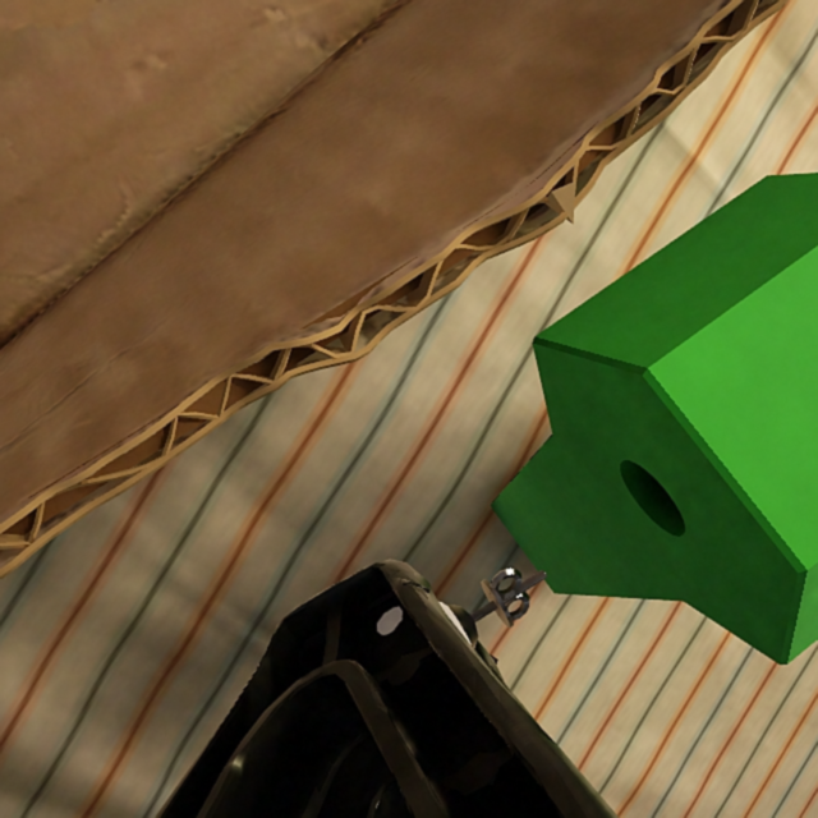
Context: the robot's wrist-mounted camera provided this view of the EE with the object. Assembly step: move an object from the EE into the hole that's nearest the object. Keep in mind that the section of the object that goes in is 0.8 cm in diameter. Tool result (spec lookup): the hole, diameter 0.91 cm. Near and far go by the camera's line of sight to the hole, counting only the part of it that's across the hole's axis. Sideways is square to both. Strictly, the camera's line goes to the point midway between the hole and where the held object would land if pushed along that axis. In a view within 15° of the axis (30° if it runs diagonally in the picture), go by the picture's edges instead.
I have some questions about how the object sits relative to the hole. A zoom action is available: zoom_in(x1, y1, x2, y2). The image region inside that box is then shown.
zoom_in(420, 370, 780, 730)
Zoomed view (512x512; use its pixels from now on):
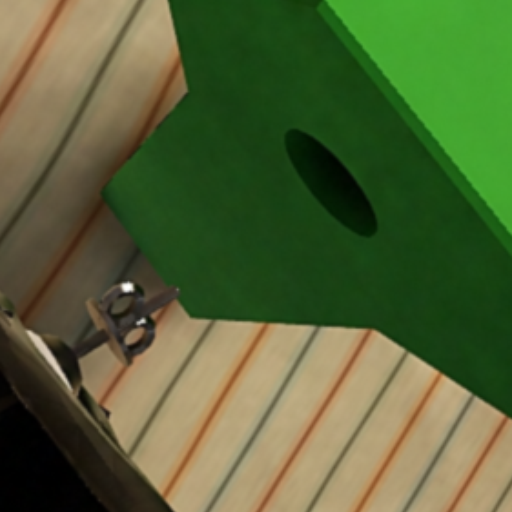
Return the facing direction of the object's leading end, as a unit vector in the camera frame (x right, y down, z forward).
[0.86, -0.49, 0.17]
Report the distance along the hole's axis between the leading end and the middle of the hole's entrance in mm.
13.5 mm
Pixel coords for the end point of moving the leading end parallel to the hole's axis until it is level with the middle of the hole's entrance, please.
(341,167)
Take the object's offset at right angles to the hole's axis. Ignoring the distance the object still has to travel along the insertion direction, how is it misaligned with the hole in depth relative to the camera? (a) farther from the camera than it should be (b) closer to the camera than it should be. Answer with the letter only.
b
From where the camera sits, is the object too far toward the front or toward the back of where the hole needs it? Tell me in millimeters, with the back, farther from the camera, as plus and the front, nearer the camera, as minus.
-3.9 mm
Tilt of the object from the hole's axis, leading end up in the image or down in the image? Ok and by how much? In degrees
down, 4.6 deg
